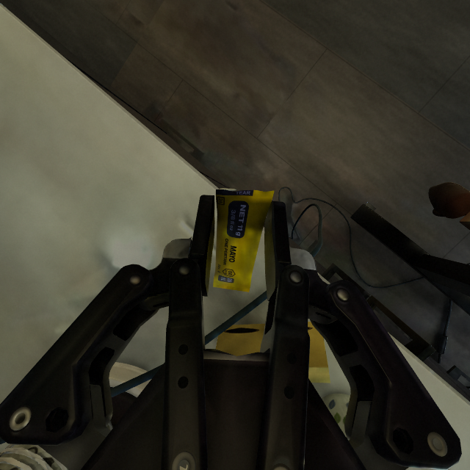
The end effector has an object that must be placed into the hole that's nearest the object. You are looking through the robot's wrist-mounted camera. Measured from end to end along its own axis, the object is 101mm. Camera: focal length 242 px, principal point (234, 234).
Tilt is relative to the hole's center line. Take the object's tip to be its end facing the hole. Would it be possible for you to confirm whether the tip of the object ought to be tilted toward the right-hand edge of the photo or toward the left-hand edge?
It ought to be tilted toward the right-hand edge.
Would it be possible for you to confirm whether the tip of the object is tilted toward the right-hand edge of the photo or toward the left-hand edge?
It is tilted toward the left-hand edge.
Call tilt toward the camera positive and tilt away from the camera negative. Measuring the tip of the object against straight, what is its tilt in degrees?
-19°
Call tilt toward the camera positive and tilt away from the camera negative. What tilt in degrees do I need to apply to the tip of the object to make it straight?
+19°
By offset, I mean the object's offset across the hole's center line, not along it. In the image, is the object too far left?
No
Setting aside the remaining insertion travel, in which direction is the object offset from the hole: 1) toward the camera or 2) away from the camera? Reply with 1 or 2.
1
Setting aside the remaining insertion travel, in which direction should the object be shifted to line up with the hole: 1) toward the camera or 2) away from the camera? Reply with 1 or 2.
2
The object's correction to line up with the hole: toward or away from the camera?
Away
